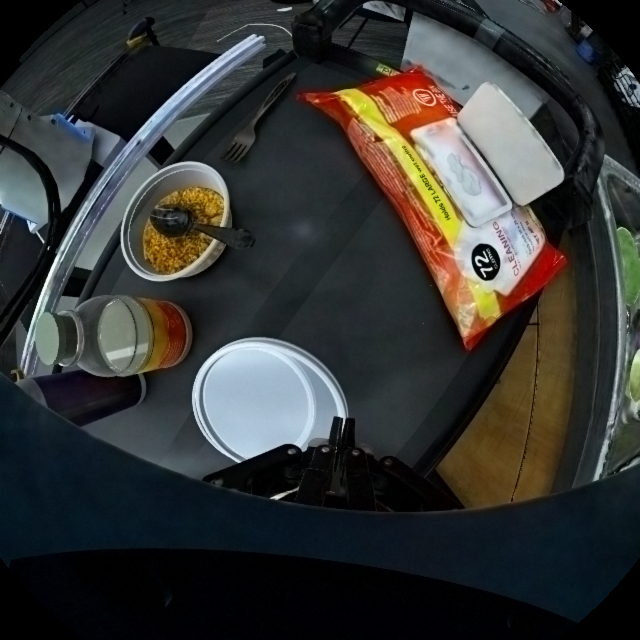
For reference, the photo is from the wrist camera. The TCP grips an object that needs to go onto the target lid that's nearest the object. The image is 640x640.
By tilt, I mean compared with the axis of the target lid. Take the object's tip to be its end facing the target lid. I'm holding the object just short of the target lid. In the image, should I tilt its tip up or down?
Down

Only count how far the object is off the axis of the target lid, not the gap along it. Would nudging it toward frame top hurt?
Yes

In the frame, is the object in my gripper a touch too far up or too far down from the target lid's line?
up

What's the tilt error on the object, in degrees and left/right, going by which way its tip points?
7° right

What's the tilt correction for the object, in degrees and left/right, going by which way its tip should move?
7° left

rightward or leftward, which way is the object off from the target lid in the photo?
rightward

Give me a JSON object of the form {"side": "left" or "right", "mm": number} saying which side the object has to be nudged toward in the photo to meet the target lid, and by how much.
{"side": "left", "mm": 24.7}
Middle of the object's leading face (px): (268, 413)
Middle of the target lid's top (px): (249, 407)
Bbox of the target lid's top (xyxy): [191, 342, 315, 464]
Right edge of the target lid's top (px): (315, 409)
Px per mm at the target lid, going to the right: 1.1
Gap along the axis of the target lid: 37.4 mm
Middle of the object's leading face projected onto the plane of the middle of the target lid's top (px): (276, 400)
